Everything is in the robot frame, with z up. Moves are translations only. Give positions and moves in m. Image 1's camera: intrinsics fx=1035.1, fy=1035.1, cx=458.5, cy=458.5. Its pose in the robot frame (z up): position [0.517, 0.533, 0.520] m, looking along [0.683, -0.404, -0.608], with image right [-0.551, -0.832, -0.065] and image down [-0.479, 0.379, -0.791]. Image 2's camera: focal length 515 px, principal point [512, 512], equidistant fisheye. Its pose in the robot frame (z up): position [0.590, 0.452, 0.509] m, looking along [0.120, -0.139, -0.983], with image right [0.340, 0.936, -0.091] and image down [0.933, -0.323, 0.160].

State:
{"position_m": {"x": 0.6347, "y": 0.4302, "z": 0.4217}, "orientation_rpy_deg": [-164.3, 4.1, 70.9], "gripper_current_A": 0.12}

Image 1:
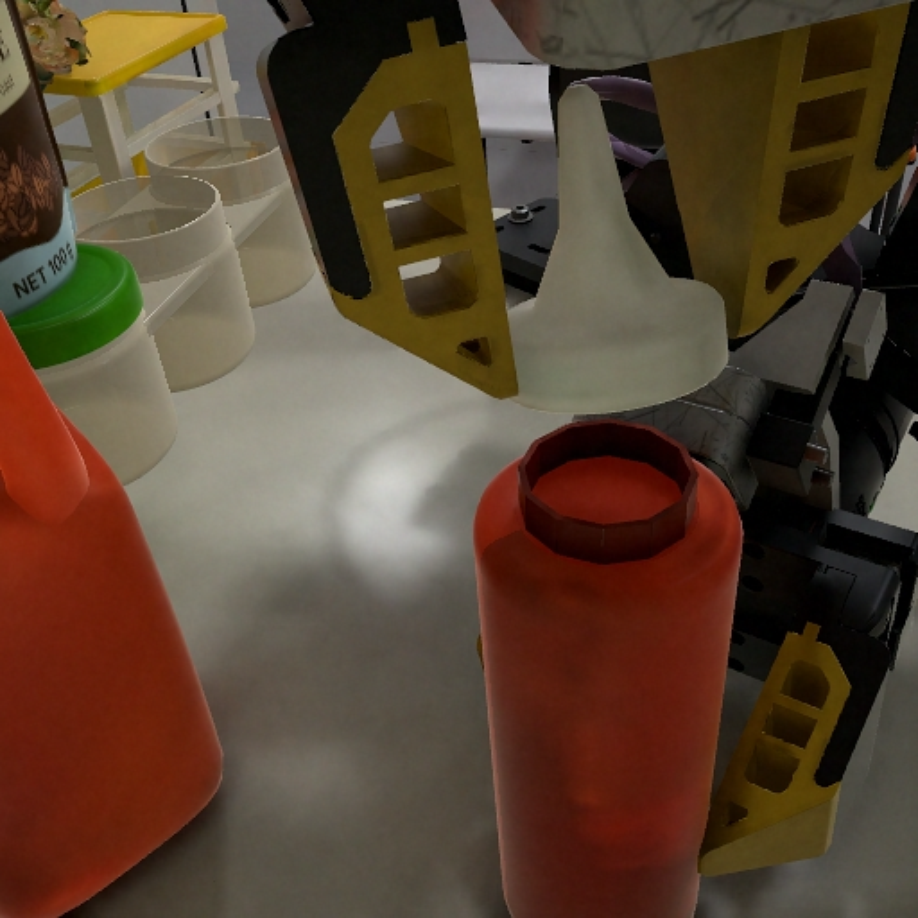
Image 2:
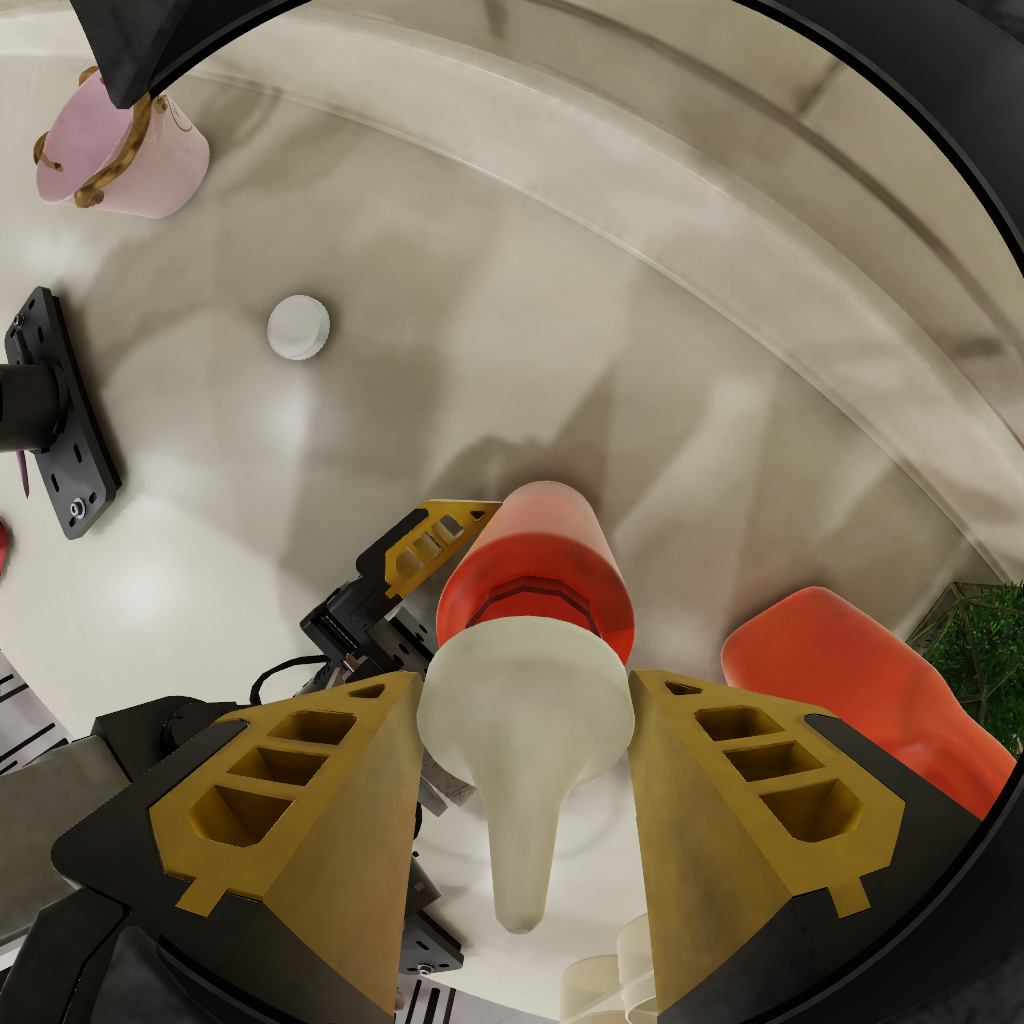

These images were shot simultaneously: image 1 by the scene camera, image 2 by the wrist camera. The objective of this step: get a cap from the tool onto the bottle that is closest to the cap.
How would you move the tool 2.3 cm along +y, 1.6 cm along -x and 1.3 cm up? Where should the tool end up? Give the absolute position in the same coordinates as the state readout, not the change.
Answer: {"x": 0.6187, "y": 0.4532, "z": 0.4347}

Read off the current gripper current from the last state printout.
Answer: 0.12 A
